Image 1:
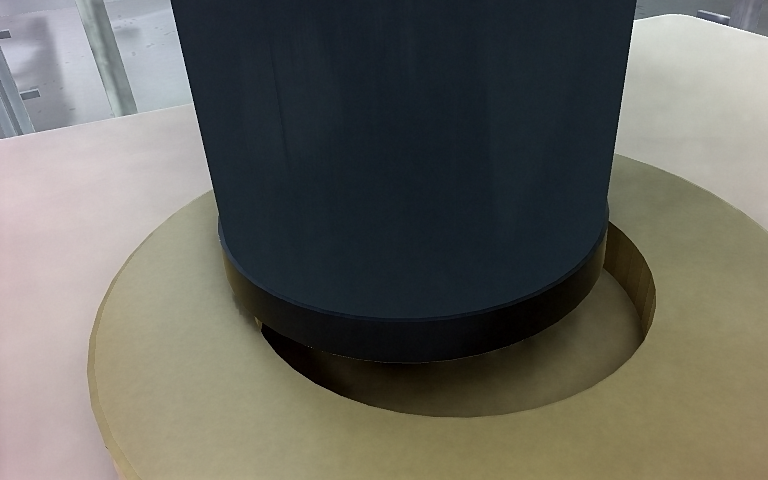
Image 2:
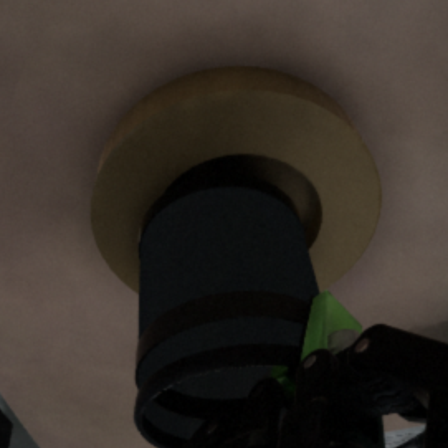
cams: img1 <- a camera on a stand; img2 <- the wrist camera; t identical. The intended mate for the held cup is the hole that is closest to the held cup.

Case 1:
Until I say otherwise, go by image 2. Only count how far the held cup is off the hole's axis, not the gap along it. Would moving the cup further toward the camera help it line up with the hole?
Yes

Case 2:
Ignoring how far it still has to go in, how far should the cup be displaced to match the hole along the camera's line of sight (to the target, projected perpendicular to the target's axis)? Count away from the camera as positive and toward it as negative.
-3 mm

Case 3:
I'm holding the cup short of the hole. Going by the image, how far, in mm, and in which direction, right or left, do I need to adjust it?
9 mm, right
